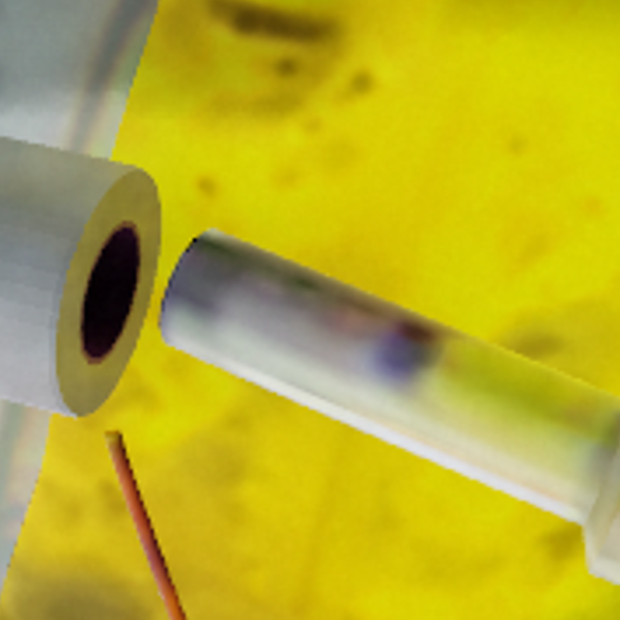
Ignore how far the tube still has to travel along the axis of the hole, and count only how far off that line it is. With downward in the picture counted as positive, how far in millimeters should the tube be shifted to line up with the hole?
+2.2 mm
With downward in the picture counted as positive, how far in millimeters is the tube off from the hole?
-2.2 mm
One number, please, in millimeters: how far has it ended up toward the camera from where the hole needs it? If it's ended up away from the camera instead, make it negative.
+2.1 mm
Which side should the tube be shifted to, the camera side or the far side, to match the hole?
The far side, 2.1 mm.
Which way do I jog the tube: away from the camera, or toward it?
away
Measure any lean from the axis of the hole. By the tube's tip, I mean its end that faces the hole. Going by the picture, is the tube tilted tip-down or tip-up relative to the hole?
tip-up
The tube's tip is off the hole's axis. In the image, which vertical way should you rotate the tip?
Down
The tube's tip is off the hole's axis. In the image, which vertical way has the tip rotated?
Up
